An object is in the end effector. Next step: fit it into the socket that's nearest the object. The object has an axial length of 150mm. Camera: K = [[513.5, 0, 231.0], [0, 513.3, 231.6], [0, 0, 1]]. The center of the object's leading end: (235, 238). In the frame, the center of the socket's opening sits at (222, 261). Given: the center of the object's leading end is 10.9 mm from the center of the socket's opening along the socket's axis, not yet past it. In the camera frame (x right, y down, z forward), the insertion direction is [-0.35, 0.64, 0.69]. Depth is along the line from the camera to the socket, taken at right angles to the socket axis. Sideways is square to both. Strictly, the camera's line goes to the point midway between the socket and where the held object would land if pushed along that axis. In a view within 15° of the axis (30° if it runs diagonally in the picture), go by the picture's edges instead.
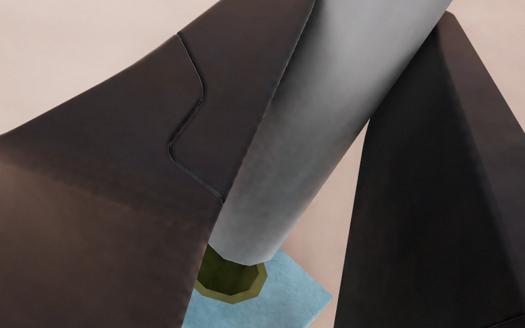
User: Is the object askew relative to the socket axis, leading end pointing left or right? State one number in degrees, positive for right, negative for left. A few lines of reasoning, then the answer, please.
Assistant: Leading end at (235, 238)
50 mm back along its center line: (368, 14)
If it were straight, that would be at (365, 11)
The difference has a component of 3.5 px right
At about 7.32 px/mm, that's 3.5 / 7.32 = 0.5 mm
Its back end leans asin(0.5 / 50) = 1° that way, so its leading end points left
=> -1

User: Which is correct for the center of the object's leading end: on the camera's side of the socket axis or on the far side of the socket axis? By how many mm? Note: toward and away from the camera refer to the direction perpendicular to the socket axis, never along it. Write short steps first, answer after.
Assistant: Leading end at (235, 238), socket at (222, 261)
Gap along the axis ≈ 10.9 mm
Pushed straight in, it lands at (217, 270)
Its miss has a component of 9.3 px towards the camera
Scale that way ≈ 3.34 px/mm
Offset = 9.3 / 3.34 = 2.8 mm
=> camera's side, 2.8 mm
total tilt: 1°
